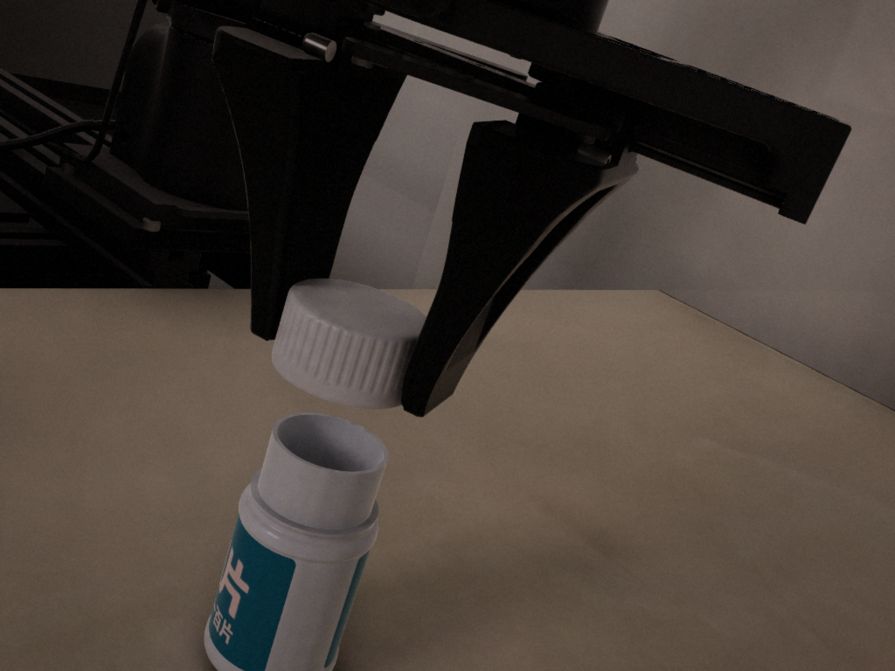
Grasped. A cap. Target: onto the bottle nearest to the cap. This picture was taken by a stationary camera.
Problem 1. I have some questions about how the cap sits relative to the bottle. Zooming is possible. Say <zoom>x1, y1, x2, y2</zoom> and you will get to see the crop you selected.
<zoom>140, 260, 480, 600</zoom>
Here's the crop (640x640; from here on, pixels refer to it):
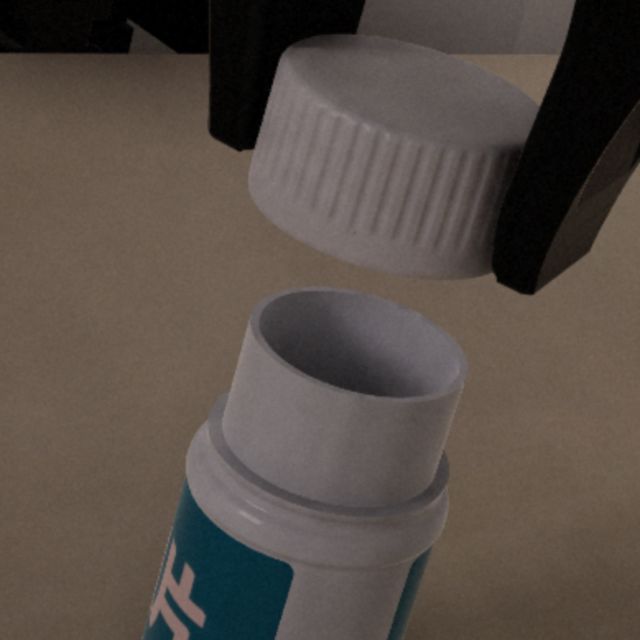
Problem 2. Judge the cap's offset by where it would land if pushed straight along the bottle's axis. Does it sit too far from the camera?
No.
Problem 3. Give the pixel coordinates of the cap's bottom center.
[382, 213]
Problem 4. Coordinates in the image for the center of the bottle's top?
[360, 341]
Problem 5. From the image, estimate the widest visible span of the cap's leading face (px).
277
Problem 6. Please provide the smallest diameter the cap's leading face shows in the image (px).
110
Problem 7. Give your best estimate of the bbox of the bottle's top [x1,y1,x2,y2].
[249, 286, 468, 402]
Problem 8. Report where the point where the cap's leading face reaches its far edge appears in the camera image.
[397, 164]
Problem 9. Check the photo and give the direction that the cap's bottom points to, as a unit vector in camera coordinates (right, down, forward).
[-0.30, 0.90, 0.33]
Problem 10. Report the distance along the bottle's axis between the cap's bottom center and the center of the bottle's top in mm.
22.5 mm
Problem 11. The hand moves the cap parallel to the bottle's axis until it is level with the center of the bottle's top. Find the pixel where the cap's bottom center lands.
[339, 362]
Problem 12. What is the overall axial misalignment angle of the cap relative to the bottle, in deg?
0
